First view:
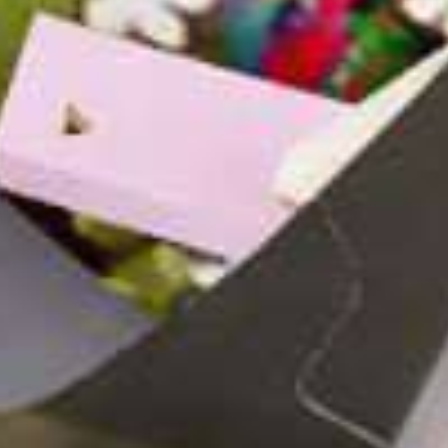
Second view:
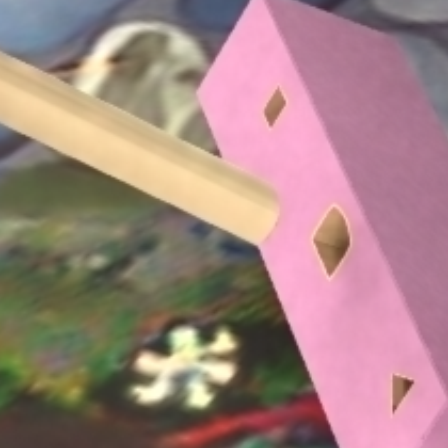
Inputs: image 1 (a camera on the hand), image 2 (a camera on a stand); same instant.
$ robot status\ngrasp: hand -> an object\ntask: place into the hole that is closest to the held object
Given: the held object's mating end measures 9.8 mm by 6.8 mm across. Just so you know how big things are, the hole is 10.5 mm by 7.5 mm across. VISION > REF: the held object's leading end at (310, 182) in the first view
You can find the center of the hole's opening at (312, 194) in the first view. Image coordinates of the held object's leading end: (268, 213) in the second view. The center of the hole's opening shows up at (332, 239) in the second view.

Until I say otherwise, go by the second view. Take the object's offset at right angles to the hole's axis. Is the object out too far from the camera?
No
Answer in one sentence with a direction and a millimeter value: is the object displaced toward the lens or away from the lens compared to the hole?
It is displaced 2.1 mm toward the lens.
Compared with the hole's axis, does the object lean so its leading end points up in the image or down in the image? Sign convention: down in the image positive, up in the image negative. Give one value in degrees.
7
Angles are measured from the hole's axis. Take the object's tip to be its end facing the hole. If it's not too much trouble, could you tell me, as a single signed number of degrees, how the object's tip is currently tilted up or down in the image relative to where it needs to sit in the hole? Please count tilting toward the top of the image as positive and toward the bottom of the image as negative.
-7°
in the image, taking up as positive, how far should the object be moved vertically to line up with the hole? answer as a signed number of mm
-0.6 mm
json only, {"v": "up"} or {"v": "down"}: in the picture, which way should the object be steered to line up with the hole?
{"v": "down"}
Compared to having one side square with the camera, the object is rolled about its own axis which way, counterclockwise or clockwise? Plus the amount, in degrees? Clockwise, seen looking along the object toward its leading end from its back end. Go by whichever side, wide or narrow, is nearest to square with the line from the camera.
25° clockwise
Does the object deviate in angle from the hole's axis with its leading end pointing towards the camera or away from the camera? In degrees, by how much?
3° towards
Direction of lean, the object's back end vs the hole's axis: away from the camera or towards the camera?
away
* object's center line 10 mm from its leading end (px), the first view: (325, 174)
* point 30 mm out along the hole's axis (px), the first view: (342, 146)
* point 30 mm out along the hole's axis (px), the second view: (159, 182)
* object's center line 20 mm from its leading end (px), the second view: (153, 158)
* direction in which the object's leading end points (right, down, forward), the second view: [0.81, 0.38, 0.44]
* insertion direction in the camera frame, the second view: [0.83, 0.27, 0.48]
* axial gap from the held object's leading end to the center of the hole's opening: 12.6 mm
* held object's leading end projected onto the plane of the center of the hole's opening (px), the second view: (340, 237)
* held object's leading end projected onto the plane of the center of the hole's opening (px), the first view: (299, 201)
